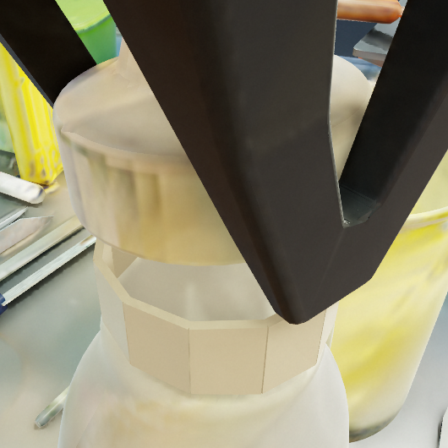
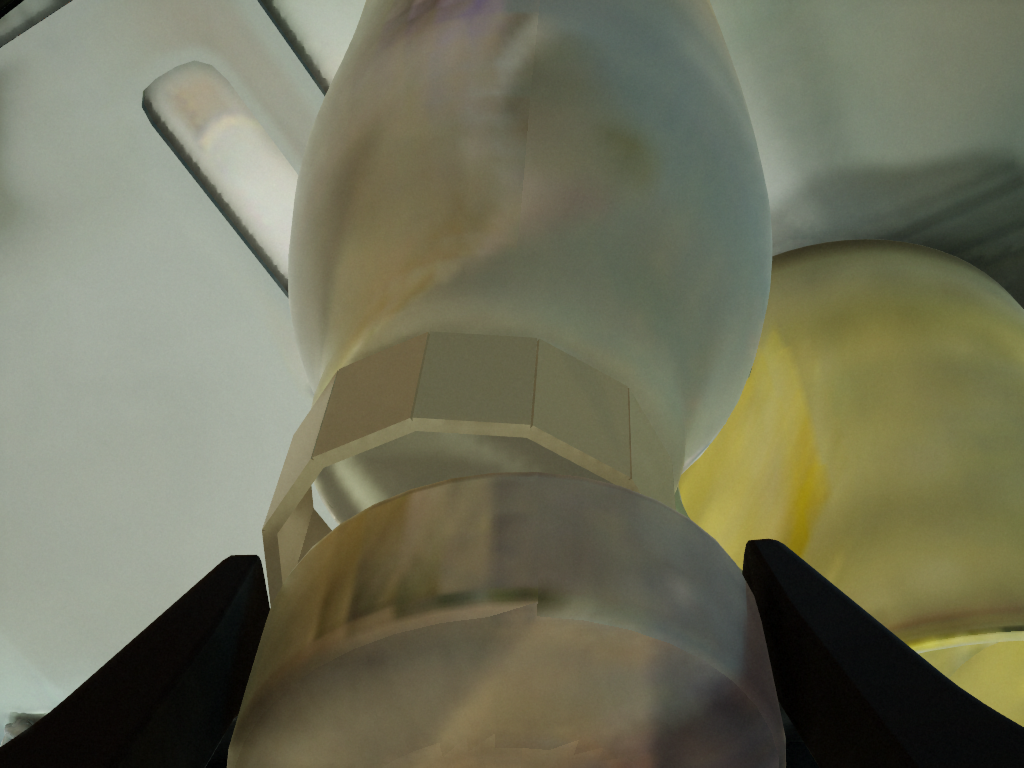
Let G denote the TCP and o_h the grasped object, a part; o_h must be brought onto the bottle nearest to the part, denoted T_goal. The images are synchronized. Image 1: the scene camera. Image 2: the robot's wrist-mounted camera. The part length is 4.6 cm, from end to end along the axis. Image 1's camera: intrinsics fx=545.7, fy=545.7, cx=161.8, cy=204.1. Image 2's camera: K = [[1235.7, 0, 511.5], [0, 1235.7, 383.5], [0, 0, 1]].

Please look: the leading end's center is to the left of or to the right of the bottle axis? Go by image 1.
left
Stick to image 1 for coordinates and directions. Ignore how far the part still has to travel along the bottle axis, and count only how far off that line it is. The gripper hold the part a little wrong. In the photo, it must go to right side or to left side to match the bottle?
Right side
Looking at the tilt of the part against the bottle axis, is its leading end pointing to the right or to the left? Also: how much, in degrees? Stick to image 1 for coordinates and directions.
right, 6°
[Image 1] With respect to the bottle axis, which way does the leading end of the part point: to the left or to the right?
right
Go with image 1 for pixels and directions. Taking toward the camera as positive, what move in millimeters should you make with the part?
5 mm
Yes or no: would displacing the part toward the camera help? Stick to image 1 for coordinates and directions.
Yes
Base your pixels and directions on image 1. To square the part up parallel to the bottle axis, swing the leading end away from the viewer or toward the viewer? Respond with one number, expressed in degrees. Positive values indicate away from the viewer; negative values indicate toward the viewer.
2
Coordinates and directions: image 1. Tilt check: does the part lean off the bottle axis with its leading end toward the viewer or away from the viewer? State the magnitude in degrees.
toward, 2°
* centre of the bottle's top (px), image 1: (216, 235)
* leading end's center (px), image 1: (211, 182)
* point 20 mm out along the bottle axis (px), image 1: (218, 119)
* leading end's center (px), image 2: (511, 654)
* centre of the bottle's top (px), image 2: (468, 582)
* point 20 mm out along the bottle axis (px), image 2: (446, 760)
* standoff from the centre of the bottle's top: 7 mm
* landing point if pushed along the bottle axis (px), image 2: (515, 600)
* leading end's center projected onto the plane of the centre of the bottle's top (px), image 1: (211, 216)
